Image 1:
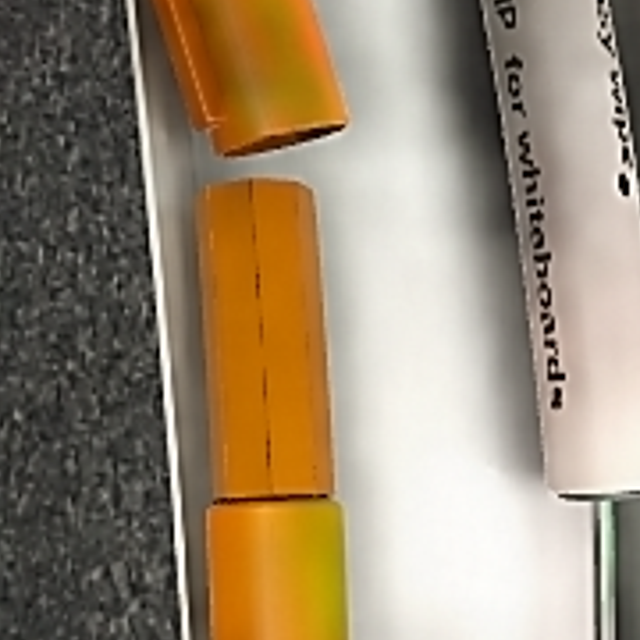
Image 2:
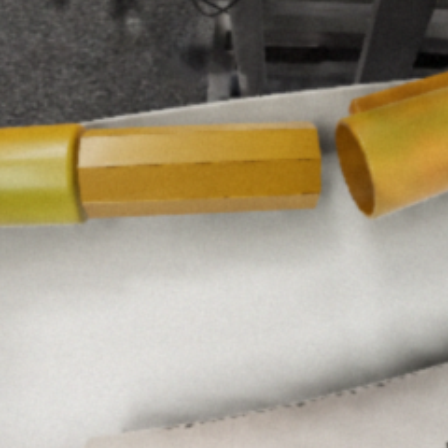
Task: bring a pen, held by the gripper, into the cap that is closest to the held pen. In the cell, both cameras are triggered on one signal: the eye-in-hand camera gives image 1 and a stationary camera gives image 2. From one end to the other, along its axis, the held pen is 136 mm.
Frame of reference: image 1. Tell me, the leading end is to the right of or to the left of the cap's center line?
Left

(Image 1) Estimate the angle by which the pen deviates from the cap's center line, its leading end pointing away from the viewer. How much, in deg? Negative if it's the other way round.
+12

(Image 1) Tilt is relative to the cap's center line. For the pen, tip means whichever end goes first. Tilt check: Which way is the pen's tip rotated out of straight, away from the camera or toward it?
The tip is rotated 12° away from the camera.

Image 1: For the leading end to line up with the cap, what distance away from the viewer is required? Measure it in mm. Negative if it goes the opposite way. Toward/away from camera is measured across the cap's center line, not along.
-0.6

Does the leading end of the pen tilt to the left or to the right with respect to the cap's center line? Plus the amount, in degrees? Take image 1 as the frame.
10 degrees right

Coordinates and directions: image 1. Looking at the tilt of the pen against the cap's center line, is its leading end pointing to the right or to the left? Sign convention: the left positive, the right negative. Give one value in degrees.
-10
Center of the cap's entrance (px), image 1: (283, 141)
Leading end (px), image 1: (254, 194)
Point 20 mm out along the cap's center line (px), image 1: (329, 307)
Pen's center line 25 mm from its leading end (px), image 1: (269, 406)
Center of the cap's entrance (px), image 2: (354, 170)
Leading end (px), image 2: (312, 164)
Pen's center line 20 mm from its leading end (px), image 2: (185, 169)
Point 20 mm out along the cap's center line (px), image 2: (229, 211)
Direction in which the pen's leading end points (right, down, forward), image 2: [0.98, -0.04, 0.21]
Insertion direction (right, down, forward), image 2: [0.93, -0.31, 0.21]
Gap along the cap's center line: 5.1 mm
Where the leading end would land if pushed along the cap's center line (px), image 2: (342, 155)
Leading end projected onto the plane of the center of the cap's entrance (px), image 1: (242, 152)
